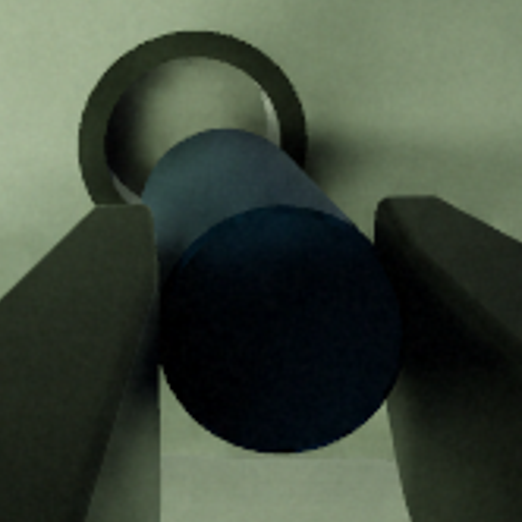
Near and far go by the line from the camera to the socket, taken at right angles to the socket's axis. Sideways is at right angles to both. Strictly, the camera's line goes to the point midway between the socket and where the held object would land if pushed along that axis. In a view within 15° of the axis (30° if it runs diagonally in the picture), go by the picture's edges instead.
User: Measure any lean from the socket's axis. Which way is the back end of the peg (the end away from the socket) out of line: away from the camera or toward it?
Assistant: Toward it

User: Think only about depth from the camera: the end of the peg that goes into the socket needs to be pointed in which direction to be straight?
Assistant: Toward the camera

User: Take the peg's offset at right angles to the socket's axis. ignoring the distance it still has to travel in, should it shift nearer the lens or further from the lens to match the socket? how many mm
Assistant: nearer the lens, 7 mm
